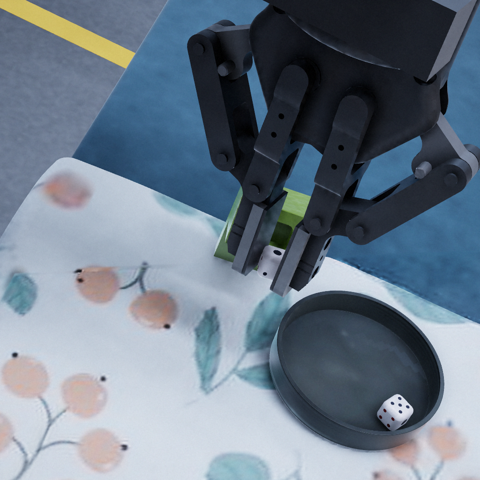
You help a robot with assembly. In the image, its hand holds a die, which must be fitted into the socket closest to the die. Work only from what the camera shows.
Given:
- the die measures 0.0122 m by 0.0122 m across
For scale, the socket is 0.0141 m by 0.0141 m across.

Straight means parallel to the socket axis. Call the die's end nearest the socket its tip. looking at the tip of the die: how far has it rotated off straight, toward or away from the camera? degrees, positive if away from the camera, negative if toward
-6°
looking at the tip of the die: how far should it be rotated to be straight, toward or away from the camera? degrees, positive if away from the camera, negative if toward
+6°
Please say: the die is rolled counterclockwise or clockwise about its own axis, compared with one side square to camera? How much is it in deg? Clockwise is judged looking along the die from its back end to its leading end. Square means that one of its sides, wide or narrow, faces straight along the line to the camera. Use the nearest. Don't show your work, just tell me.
clockwise, 15 degrees
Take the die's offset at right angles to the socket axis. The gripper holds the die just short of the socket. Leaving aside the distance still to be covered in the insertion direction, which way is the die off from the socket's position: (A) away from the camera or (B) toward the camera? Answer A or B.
A
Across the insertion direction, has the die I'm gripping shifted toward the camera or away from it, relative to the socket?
It has shifted away from the camera.
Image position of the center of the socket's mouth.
[275, 235]
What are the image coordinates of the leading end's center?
[273, 256]
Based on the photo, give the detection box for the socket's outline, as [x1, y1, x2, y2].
[256, 217, 294, 252]
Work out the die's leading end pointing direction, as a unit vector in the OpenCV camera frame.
[0.06, -0.52, 0.85]
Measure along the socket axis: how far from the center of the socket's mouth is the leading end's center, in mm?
16.8 mm
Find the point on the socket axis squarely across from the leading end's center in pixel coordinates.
[273, 251]
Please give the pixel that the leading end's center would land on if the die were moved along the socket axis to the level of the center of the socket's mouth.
[275, 240]
